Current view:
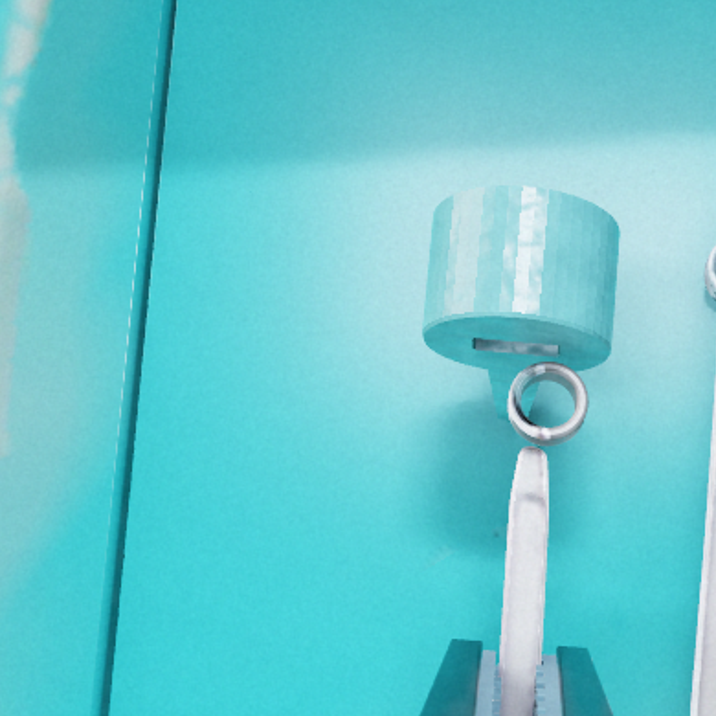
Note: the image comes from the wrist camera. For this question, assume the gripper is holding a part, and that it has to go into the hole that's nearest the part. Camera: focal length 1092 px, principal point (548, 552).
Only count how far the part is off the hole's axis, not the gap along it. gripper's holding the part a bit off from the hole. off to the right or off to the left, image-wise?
to the right

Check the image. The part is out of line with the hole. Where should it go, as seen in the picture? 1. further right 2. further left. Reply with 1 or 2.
2

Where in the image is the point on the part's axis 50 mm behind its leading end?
(529, 696)

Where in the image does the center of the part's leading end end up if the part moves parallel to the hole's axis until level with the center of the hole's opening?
(551, 350)

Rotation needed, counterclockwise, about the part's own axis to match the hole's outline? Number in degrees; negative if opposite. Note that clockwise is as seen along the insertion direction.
1

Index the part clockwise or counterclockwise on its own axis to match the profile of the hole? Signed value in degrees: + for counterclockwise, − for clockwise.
1

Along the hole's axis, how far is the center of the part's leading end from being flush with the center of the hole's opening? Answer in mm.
2.4 mm

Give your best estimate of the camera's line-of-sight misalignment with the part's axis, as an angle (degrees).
69 degrees

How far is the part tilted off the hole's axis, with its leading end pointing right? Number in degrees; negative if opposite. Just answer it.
-1

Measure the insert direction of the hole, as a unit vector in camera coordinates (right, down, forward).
[0.08, -0.99, 0.12]

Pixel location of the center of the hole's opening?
(516, 347)

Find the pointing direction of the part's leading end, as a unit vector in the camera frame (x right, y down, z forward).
[0.06, -0.98, 0.19]

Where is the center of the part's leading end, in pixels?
(550, 365)

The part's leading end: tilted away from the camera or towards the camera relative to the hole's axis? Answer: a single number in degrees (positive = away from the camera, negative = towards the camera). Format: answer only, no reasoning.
5

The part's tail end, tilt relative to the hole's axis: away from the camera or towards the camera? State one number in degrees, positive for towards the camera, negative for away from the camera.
5

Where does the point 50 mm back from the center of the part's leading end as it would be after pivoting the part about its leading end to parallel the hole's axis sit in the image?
(524, 696)

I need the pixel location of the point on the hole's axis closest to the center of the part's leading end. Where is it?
(515, 363)
